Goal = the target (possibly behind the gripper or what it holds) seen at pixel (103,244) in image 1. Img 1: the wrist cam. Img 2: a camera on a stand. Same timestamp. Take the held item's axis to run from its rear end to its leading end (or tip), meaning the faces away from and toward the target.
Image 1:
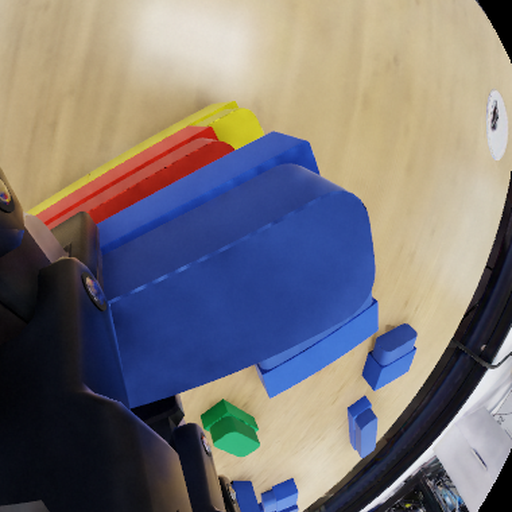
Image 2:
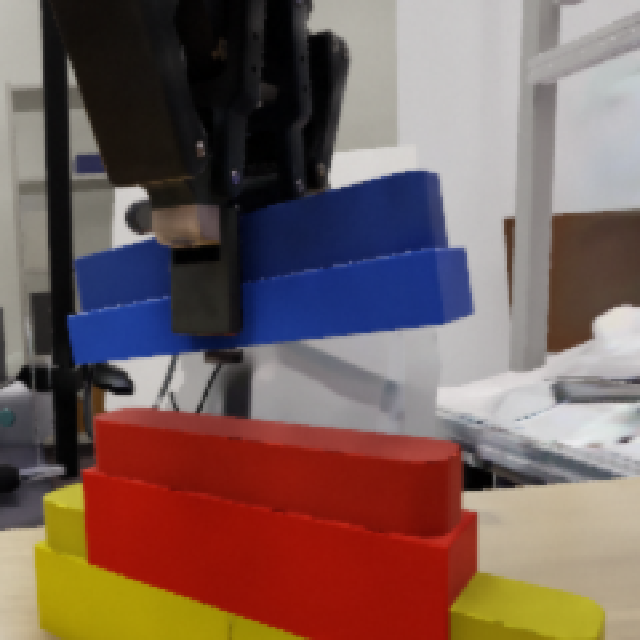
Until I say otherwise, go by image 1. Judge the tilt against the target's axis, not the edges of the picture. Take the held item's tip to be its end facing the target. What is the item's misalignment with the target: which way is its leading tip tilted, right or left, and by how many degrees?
Right, 5.4 degrees
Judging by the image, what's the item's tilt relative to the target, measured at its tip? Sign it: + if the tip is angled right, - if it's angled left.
5.4°
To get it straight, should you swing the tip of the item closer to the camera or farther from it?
farther
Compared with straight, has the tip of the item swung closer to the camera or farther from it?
closer
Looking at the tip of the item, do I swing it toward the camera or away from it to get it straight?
Away
